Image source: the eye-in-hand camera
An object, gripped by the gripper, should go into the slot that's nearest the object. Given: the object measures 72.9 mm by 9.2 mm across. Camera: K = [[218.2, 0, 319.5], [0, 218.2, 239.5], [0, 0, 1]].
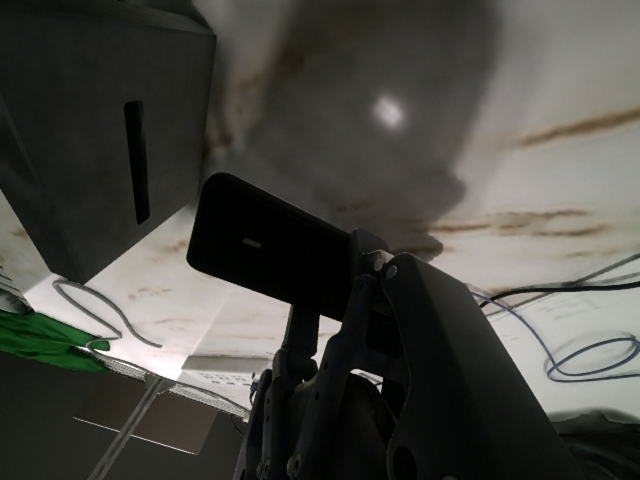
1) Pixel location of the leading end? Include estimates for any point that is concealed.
[195, 222]
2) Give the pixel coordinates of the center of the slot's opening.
[139, 173]
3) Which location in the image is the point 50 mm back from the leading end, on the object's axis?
[279, 257]
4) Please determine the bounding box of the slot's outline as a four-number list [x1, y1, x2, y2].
[123, 99, 149, 226]
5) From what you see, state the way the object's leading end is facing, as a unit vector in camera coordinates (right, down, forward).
[-0.87, -0.41, -0.29]
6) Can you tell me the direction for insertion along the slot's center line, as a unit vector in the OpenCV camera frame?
[-0.87, -0.46, -0.17]
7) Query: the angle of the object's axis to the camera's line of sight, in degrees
78°
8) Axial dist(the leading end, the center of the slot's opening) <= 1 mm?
No
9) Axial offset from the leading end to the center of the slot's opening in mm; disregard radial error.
35.7 mm
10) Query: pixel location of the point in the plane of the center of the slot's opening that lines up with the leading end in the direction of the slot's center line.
[129, 190]
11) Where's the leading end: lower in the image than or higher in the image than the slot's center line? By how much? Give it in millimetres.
Lower, 10.1 mm
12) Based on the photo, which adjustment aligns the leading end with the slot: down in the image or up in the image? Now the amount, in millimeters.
Up, 10.1 mm
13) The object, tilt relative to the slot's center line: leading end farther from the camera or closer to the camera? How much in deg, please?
Closer, 7°
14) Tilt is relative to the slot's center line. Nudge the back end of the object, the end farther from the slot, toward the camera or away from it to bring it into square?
Toward the camera
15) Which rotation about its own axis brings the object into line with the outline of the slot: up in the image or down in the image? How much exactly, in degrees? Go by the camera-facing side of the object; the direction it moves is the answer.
Down, 3°
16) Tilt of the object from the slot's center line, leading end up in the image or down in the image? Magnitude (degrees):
Down, 3°
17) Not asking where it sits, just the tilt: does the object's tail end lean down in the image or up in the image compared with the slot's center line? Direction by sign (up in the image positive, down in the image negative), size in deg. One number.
3
